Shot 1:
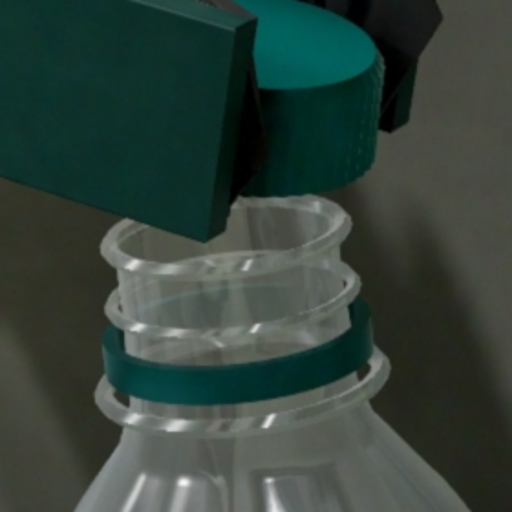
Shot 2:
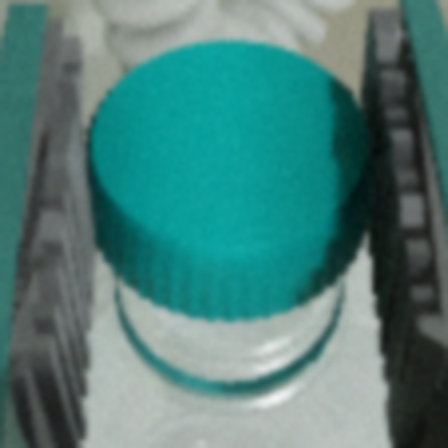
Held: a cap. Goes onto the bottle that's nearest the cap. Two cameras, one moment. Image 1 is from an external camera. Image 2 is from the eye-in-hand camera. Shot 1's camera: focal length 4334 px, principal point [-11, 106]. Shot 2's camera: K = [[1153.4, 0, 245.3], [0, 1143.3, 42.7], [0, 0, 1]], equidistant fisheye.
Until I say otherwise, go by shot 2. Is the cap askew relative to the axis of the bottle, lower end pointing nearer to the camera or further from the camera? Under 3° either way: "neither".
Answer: nearer

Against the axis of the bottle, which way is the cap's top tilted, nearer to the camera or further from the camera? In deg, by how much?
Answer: further, 14.0°

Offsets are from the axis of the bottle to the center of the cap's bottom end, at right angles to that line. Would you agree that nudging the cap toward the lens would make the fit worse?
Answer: No

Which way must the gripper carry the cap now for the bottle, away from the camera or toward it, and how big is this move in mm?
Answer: Toward the camera, 1.8 mm.

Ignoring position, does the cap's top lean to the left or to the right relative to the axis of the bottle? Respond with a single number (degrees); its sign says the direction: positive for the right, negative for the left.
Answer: -1.3
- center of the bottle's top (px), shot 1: [224, 226]
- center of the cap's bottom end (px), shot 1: [229, 139]
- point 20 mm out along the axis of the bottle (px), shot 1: [205, 52]
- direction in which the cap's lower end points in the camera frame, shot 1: [-0.09, 0.92, 0.38]
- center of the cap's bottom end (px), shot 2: [229, 204]
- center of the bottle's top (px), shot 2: [230, 251]
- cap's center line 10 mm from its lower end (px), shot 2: [229, 147]
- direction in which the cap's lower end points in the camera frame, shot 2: [-0.01, 0.72, 0.70]
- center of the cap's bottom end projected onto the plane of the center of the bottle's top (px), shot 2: [228, 237]
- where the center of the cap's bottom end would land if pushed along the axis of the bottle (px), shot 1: [239, 227]
